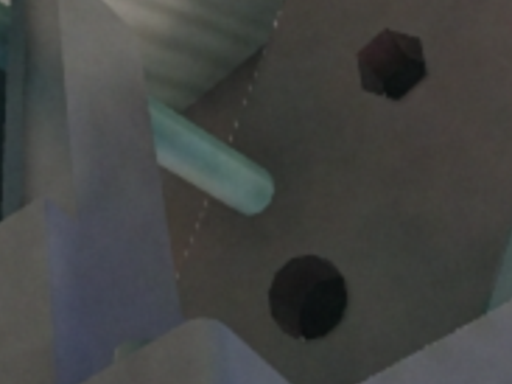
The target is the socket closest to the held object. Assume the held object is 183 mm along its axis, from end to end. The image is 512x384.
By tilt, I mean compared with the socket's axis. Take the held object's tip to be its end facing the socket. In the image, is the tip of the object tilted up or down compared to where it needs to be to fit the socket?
down
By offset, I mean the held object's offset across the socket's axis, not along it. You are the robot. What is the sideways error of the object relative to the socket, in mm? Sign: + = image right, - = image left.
-2.0 mm
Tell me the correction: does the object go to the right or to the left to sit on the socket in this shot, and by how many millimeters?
To the right, 2.0 millimeters
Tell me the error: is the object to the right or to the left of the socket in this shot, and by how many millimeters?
To the left, 2.0 millimeters
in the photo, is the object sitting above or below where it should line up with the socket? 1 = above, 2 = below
1
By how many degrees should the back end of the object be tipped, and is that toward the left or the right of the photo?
11°, toward the right.
